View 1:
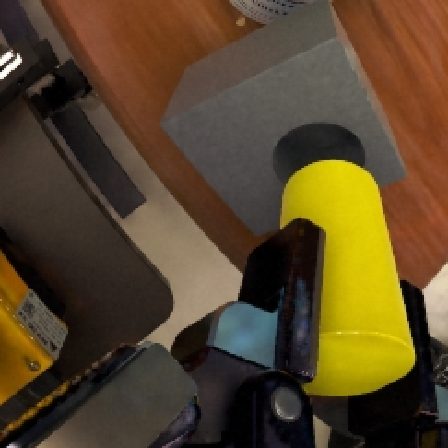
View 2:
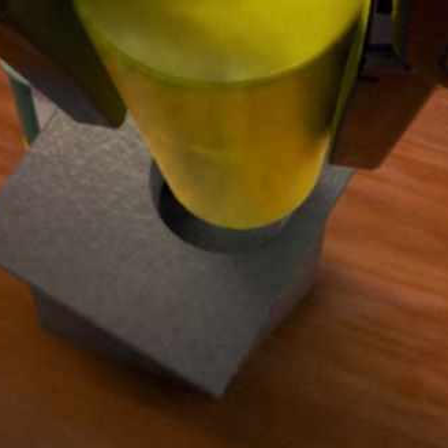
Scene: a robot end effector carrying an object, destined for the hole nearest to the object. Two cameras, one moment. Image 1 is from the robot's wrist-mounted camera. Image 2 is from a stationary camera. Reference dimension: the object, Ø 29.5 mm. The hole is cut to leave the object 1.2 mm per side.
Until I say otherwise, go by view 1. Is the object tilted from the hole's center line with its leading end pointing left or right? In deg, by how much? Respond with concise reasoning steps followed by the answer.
Leading end at (331, 198)
50 mm back along its center line: (341, 337)
If it were straight, that would be at (351, 346)
The difference has a component of 8.9 px left
At about 4.53 px/mm, that's 8.9 / 4.53 = 2.0 mm
Its tail end leans asin(2.0 / 50) = 2° that way, so its leading end points right
Answer: 2° right

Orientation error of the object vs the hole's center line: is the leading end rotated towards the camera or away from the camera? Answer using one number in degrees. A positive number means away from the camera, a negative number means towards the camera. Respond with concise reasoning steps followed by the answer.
If it were straight, the object would be seen about 44° from end-on
It's seen about 39° from end-on
Its tail end leans 44 - 39 = 5° towards the camera, so its leading end points away from the camera
Answer: 5

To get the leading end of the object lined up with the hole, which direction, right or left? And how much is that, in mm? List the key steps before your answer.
Leading end at (331, 198), hole at (318, 161)
Gap along the axis ≈ 18.0 mm
Pushed straight in, it lands at (326, 162)
Its miss has a component of 7.4 px right
Scale that way ≈ 2.94 px/mm
Offset = 7.4 / 2.94 = 2.5 mm
Answer: 2.5 mm left

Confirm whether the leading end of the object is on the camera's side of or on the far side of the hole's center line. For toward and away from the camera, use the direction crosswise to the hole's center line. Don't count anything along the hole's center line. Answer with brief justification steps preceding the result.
View 1: leading end at (331, 198), hole at (318, 161)
View 2: leading end at (242, 151), hole at (225, 178)
Let g be the gap along the axis, d the offset away from view 1's camera, and s the offset to the right in view 1
s ≈ 2.5 mm
In view 1 it looks 11.9 mm out along the axis: 0.63 g + 0.78 d - 0.01 s = 11.9
In view 2 it looks 5.4 mm out along the axis: 0.23 g - 0.69 d + 0.69 s = 5.4
Solving: g = 18.1 mm, d = 0.7 mm
Answer: far side
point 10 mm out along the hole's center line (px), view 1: (320, 180)
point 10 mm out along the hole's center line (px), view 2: (227, 166)
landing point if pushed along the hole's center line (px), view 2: (237, 174)

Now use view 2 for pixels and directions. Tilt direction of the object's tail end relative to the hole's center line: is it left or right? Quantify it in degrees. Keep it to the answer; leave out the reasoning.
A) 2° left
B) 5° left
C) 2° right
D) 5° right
B

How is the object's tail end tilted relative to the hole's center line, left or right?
left

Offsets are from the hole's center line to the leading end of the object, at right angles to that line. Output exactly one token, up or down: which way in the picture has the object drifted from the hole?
up

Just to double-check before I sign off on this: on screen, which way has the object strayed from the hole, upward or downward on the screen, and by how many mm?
Upward, 0.9 mm
